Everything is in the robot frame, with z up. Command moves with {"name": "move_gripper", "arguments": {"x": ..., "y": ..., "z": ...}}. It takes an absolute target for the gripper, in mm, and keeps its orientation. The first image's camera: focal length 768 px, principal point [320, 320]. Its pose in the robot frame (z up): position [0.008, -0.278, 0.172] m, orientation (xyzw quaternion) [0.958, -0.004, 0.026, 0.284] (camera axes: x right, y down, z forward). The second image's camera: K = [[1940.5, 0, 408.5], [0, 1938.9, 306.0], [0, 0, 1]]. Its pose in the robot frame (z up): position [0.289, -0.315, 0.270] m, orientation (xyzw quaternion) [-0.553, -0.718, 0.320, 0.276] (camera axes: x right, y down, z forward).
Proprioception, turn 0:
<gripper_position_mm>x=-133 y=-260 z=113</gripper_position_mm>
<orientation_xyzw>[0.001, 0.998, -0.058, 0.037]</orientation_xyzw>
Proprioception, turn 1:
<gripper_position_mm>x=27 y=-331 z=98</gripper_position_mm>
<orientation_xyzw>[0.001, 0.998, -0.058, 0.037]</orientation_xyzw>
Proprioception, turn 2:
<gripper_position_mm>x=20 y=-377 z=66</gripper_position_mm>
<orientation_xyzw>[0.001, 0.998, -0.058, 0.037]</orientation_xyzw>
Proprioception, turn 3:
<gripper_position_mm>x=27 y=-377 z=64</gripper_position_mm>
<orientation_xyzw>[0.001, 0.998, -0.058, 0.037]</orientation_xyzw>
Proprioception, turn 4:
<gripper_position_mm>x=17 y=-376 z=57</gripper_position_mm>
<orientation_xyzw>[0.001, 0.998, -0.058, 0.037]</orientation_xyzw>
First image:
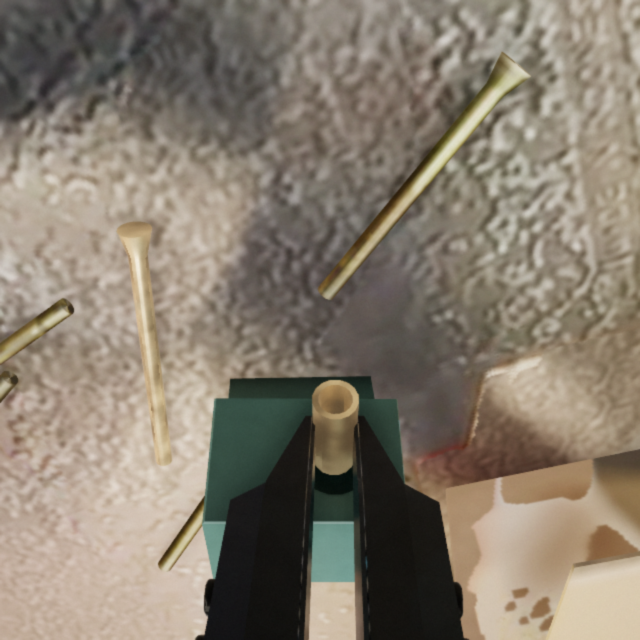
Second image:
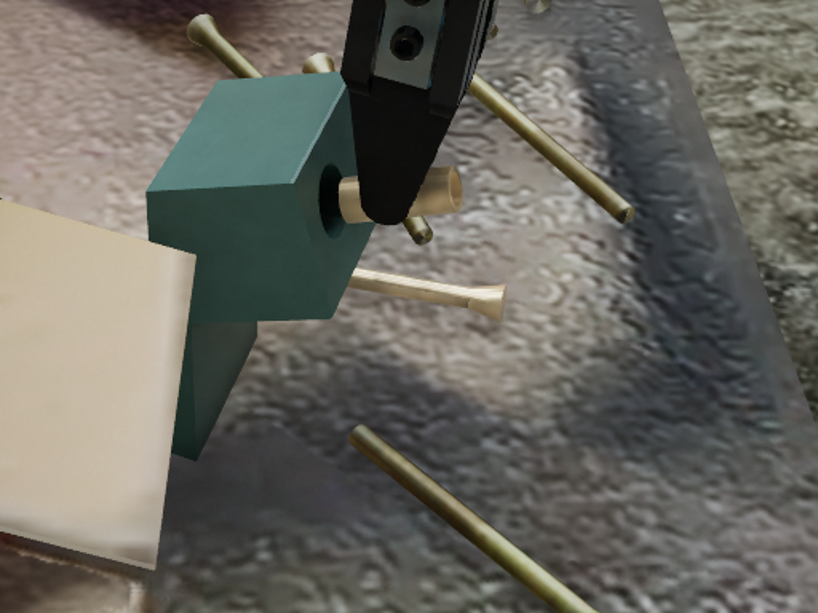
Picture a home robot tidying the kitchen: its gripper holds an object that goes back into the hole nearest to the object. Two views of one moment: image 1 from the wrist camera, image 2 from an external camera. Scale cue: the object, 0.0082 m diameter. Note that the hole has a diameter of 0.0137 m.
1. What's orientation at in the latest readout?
[0.001, 0.998, -0.058, 0.037]
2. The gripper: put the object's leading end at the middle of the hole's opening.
{"name": "move_gripper", "arguments": {"x": 17, "y": -379, "z": 56}}
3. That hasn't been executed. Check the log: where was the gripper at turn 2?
x=20 y=-377 z=66
